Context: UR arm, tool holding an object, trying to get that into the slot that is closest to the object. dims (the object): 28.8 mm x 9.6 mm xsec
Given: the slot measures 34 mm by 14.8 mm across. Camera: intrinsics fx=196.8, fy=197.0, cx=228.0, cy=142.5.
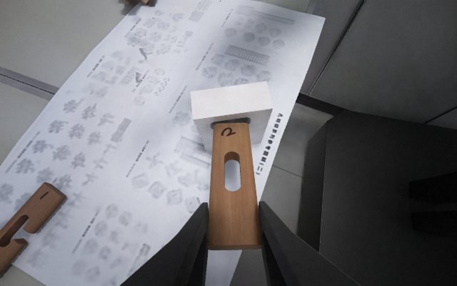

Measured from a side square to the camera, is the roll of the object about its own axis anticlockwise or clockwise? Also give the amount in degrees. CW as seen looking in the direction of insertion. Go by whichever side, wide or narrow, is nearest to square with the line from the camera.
0°

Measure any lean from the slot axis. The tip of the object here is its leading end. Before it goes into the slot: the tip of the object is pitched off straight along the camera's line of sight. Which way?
Away from the lens

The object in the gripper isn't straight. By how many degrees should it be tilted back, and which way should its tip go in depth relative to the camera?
21°, tip toward the camera

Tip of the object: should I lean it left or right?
Left.

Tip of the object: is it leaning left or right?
Right.
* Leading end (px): (231, 127)
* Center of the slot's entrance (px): (230, 123)
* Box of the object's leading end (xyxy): [213, 122, 248, 132]
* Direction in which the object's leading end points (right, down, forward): [-0.01, -0.75, 0.67]
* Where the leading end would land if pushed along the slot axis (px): (230, 123)
